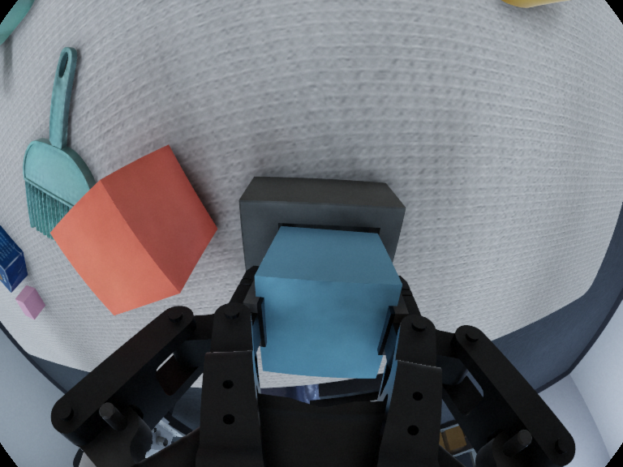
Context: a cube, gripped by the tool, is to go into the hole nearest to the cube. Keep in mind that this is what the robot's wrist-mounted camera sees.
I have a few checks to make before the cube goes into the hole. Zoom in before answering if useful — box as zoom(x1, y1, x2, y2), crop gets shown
zoom(230, 190, 490, 450)
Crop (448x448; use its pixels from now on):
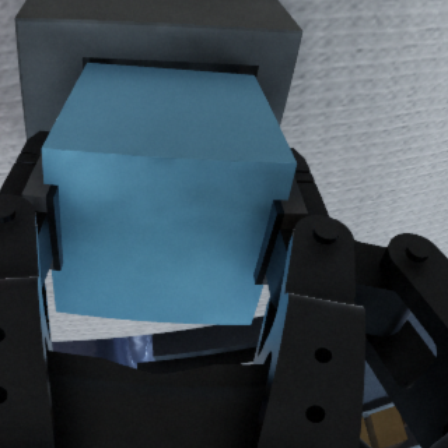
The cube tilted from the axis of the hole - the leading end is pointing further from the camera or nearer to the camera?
further
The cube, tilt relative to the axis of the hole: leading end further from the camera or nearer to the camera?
further
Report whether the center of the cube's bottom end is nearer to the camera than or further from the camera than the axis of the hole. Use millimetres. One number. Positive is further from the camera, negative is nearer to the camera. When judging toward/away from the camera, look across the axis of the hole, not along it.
-0.8
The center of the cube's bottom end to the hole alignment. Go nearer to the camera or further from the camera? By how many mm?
0.8 mm further
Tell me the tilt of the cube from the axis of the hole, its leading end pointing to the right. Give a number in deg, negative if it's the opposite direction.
+3
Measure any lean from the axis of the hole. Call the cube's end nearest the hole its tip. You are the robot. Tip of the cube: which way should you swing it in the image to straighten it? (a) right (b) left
b
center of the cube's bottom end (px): (165, 143)
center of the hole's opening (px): (165, 133)
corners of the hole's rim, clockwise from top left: (82, 57), (259, 64), (231, 192), (85, 189)
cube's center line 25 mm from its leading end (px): (163, 188)
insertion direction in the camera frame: [-0.01, -0.49, 0.87]
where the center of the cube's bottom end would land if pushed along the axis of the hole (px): (164, 131)
